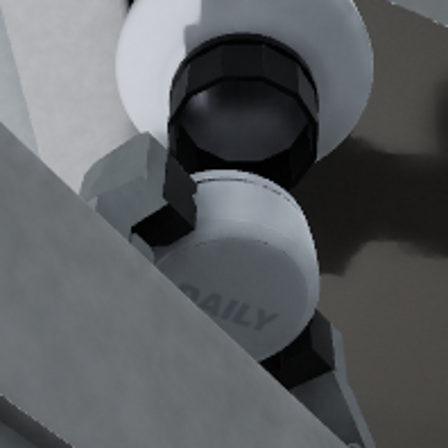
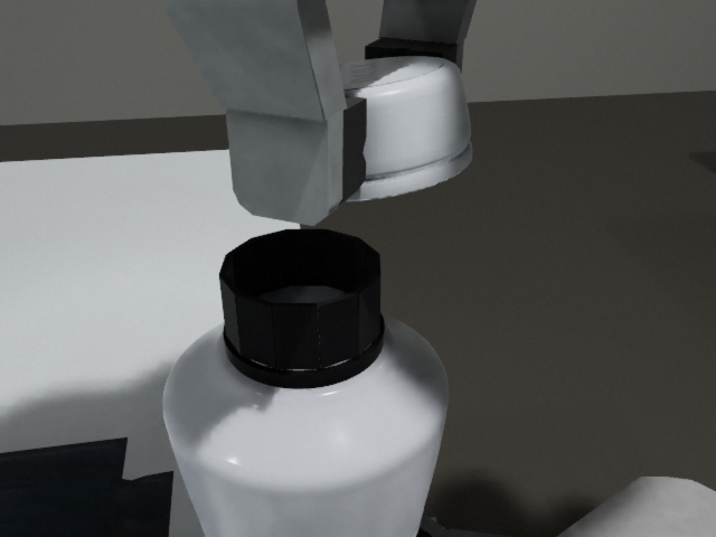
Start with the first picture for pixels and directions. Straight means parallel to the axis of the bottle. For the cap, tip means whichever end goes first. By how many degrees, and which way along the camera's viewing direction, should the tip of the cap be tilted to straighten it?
4° toward the camera
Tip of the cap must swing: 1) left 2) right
2
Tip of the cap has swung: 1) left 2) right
1
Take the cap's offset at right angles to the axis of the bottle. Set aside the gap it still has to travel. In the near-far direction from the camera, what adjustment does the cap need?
Move it nearer the camera.
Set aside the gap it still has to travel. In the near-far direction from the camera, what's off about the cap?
It's too far from the camera.
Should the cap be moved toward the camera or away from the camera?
toward the camera
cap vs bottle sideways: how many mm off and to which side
4.8 mm, left
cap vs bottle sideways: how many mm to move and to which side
4.8 mm, right
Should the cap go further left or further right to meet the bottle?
right
